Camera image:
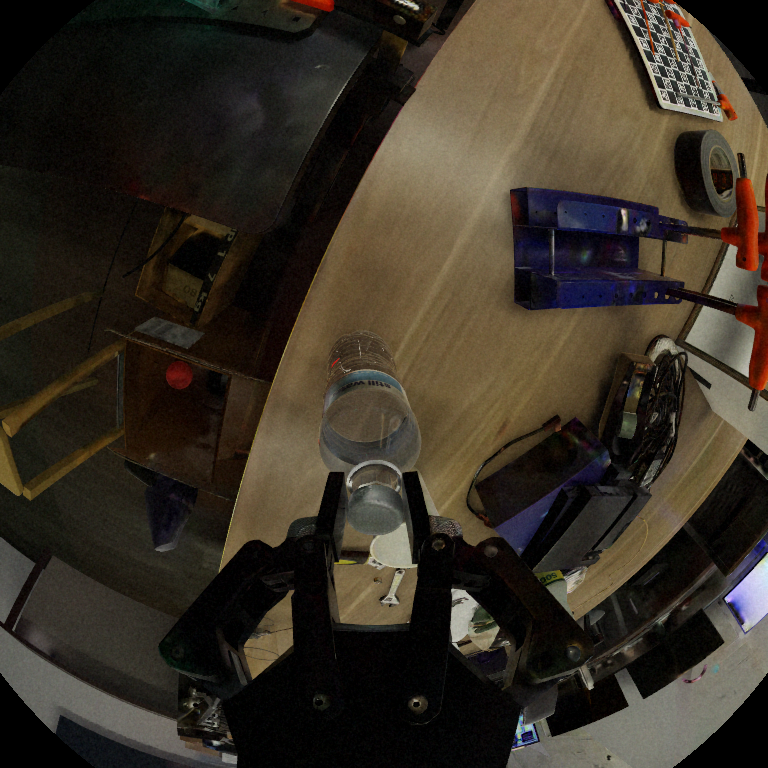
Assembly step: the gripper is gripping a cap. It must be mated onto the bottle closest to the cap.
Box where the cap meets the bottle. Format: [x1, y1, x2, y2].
[320, 440, 420, 540]
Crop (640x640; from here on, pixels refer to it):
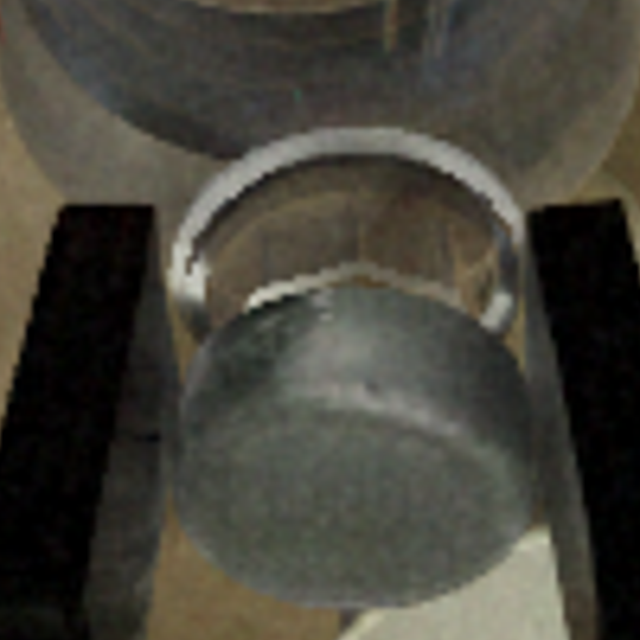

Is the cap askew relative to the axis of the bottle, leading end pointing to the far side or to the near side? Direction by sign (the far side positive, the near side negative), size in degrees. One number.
-3.0

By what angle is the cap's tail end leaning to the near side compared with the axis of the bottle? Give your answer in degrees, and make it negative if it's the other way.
-3.0

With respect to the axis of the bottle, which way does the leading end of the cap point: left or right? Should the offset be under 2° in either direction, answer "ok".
Right

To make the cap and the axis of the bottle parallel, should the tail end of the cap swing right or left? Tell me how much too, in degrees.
Right, 3.8°

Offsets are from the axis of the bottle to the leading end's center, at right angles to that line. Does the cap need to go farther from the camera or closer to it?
Farther from the camera, by 3.4 mm.

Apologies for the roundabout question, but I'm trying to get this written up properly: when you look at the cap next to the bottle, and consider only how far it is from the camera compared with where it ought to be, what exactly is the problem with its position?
It's too close to the camera
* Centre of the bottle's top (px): (351, 359)
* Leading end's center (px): (355, 404)
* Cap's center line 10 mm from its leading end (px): (356, 510)
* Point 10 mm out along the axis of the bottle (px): (361, 453)
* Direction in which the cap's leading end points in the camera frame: [-0.03, -0.49, 0.87]
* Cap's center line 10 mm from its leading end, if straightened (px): (365, 505)
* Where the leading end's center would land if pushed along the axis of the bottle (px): (347, 329)
